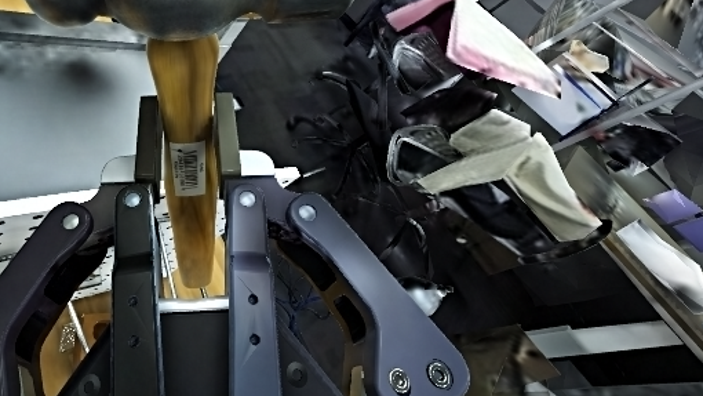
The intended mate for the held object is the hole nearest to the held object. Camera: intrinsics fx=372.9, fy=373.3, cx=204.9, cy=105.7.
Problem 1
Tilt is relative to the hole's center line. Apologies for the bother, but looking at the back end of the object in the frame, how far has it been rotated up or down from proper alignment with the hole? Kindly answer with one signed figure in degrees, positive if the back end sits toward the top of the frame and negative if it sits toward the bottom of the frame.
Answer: +13°
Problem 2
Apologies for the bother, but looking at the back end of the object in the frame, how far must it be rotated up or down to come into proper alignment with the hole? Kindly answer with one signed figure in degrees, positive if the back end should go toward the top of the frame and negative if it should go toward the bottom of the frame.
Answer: -13°
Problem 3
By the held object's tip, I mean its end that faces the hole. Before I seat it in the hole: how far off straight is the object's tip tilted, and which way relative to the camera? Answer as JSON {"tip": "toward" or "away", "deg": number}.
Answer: {"tip": "away", "deg": 23}
